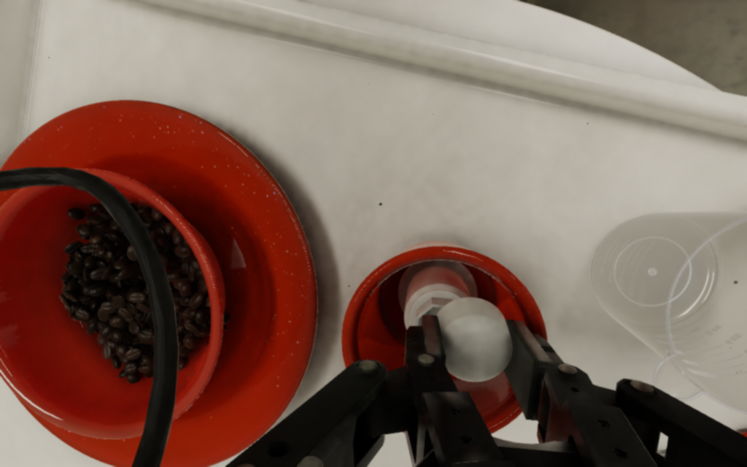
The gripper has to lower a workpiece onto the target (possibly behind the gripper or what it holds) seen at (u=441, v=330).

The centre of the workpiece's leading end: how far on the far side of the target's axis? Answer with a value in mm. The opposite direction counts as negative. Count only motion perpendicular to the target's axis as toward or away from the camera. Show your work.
Leading end at (468, 331), target at (441, 330)
Gap along the axis ≈ 14.4 mm
Pushed straight on, it lands at (465, 320)
Its miss has a component of 5.8 px to the near side
Scale that way ≈ 2.06 px/mm
Offset = 5.8 / 2.06 = 2.8 mm
Answer: -2.8
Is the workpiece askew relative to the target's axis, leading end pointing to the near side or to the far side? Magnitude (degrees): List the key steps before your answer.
Leading end at (468, 331)
10 mm back along its center line: (472, 343)
If it were straight, that would be at (471, 340)
The difference has a component of 3.8 px to the far side
At about 2.39 px/mm, that's 3.8 / 2.39 = 1.6 mm
Its back end leans asin(1.6 / 10) = 9° that way, so its leading end points to the near side
Answer: 9° to the near side
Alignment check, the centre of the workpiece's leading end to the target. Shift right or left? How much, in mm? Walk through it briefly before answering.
Leading end at (468, 331), target at (441, 330)
Gap along the axis ≈ 14.4 mm
Pushed straight on, it lands at (465, 320)
Its miss has a component of 25.5 px right
Scale that way ≈ 2.14 px/mm
Offset = 25.5 / 2.14 = 11.9 mm
Answer: 11.9 mm left
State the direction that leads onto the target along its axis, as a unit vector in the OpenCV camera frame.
[0.14, -0.10, 0.98]
